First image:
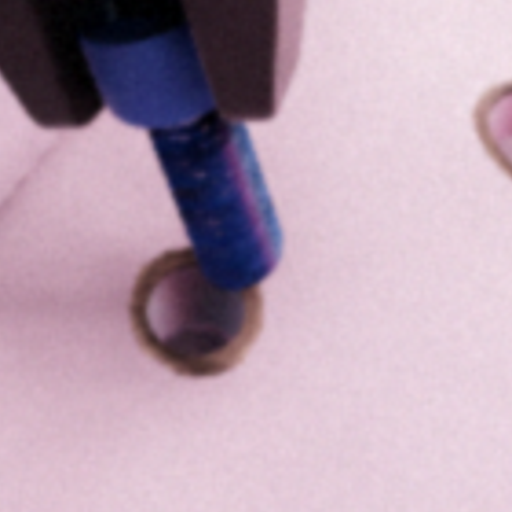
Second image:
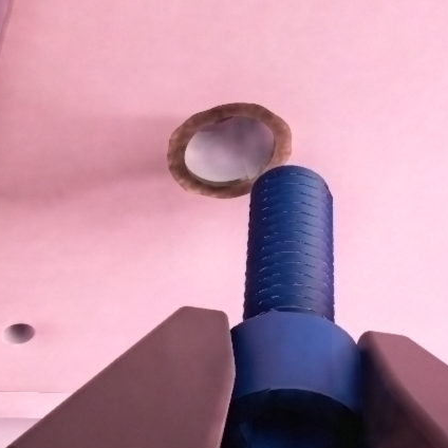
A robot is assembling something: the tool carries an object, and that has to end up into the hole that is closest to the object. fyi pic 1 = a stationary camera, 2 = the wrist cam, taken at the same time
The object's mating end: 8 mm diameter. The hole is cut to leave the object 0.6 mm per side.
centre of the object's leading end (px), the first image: [242, 253]
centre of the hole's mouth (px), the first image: [196, 305]
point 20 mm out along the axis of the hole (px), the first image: [191, 140]
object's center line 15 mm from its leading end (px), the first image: [194, 122]
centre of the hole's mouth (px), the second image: [230, 152]
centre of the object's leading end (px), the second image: [291, 195]
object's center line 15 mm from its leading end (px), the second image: [288, 313]
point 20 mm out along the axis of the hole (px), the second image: [279, 299]
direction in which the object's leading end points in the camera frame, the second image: [-0.02, -0.69, 0.73]
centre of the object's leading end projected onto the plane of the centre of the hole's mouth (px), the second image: [273, 146]
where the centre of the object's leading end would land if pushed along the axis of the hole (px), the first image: [242, 310]
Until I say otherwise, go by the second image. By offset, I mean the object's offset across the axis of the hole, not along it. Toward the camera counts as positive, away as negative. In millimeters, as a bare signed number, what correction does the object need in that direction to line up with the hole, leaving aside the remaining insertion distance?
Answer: 1.2
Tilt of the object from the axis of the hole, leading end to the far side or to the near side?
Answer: far side
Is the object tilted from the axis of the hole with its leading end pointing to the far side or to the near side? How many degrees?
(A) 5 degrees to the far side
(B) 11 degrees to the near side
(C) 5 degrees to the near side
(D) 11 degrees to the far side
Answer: A
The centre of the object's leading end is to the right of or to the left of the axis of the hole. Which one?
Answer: right
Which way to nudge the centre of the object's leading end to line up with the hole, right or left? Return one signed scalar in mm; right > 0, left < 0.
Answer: -4.3
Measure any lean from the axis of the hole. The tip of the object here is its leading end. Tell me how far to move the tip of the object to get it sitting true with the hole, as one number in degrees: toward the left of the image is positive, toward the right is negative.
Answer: 15°
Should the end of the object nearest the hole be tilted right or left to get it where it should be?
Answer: left
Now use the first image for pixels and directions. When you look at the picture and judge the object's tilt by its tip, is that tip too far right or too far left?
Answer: The tip is too far right.
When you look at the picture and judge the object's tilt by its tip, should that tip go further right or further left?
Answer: The tip should go further left.
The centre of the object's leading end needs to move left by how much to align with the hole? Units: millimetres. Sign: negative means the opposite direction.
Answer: 4.4
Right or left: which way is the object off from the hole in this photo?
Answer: It's off to the right.
